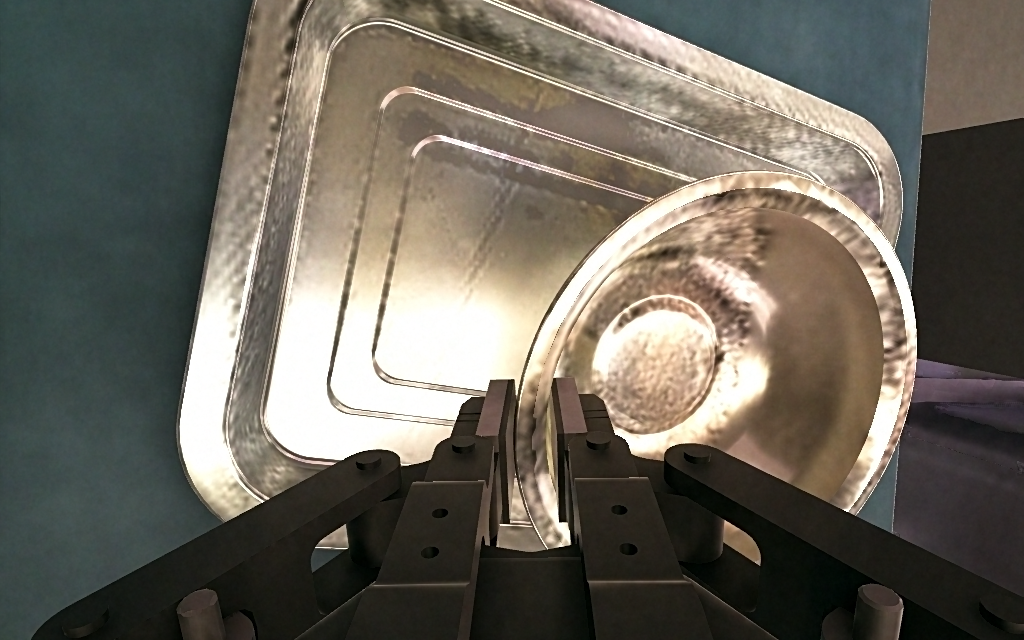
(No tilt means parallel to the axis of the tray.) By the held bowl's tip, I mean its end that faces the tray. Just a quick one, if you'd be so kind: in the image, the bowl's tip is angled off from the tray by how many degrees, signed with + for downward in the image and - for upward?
-6°

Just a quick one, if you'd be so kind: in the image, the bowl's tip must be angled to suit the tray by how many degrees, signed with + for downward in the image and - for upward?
+6°

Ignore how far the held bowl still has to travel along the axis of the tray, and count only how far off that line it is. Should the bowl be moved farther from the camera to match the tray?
No

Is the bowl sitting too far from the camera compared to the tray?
Yes

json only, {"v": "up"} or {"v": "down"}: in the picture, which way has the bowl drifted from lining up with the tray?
{"v": "down"}

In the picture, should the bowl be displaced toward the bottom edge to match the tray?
No
